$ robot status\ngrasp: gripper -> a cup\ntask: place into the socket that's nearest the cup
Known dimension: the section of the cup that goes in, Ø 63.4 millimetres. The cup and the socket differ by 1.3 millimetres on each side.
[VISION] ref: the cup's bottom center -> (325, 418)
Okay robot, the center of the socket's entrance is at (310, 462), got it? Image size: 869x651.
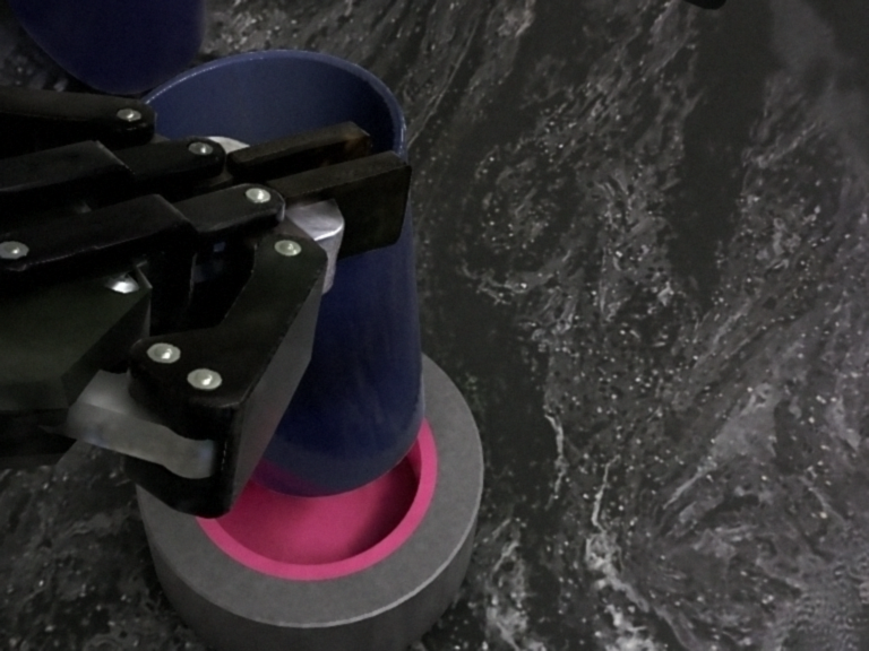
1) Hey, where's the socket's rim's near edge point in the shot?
(313, 565)
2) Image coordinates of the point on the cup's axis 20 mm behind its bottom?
(313, 374)
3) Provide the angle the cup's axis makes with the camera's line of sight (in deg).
40°
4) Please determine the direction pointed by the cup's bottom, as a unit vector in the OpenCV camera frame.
[0.12, 0.67, 0.73]
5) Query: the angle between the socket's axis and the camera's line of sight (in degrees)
27°
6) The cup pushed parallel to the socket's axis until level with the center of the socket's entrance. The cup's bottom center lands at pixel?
(325, 434)
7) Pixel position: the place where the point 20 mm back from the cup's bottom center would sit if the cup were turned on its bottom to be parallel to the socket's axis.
(324, 384)
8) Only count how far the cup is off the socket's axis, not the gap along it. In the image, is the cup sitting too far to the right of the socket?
Yes
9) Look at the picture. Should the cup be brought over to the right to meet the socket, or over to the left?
left
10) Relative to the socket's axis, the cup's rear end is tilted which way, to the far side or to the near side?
far side
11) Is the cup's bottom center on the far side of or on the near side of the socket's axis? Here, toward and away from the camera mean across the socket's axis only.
far side
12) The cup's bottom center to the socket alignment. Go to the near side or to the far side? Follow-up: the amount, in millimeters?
near side, 9 mm
